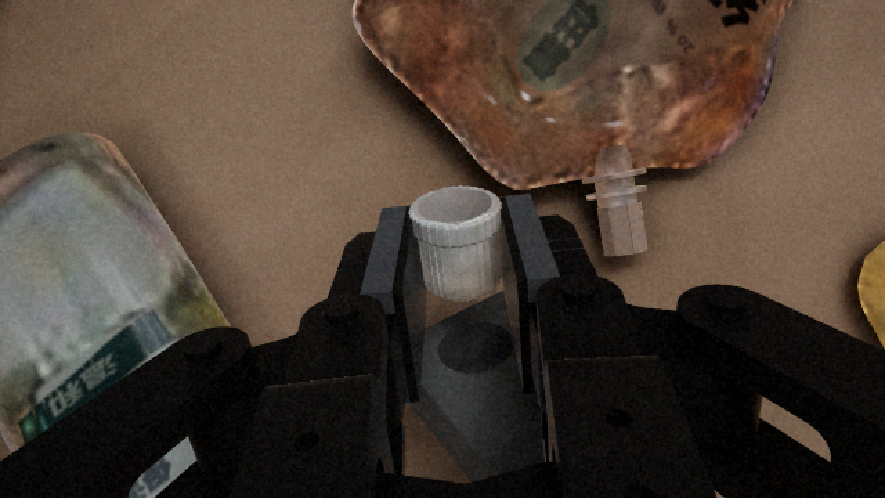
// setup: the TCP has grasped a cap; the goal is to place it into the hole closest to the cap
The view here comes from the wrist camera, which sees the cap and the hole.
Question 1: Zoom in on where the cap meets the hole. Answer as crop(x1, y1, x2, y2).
crop(340, 180, 600, 440)
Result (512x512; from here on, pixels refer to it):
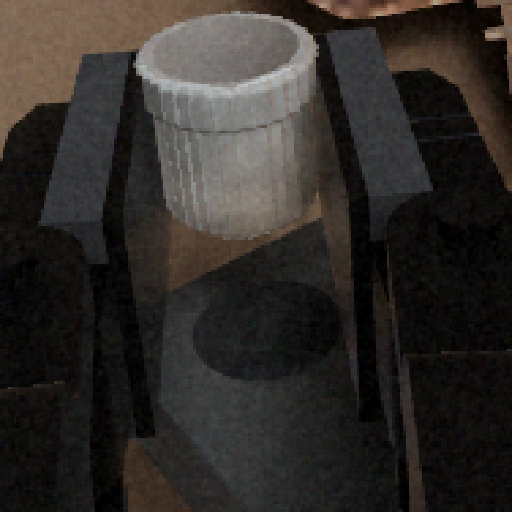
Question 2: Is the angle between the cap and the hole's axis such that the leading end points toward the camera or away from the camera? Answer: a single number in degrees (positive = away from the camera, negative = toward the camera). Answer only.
-1
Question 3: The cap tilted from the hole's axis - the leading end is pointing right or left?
Left
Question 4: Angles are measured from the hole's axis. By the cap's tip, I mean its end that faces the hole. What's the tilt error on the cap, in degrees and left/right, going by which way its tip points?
4° left
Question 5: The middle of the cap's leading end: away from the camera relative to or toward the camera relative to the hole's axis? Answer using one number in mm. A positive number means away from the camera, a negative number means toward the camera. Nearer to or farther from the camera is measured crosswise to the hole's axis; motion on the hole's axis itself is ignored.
-1.8
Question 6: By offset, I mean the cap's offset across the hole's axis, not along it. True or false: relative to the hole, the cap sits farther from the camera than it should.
False
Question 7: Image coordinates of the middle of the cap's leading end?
[241, 200]
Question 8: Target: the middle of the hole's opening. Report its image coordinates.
[266, 328]
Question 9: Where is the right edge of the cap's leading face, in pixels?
[318, 191]
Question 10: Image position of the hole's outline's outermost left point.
[191, 341]
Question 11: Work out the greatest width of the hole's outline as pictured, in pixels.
150
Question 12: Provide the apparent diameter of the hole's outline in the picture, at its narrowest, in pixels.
98
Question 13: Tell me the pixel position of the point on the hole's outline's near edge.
[275, 379]
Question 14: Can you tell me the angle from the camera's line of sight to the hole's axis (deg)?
51
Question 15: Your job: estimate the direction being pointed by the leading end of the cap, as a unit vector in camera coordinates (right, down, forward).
[0.10, 0.87, 0.49]
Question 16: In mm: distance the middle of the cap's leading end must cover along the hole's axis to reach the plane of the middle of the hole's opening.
18.9 mm
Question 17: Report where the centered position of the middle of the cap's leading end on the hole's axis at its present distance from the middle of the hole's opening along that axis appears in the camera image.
[240, 191]
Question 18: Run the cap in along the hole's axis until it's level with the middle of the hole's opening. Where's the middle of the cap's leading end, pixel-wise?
[267, 337]
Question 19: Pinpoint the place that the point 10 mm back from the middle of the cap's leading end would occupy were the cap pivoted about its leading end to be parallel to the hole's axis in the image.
[226, 120]
